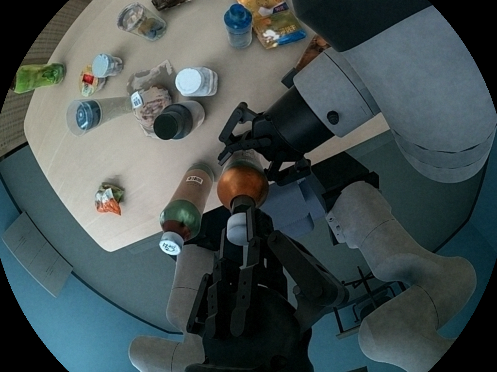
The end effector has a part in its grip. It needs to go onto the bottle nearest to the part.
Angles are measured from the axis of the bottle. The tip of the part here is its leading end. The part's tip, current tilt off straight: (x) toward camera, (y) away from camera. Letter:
x
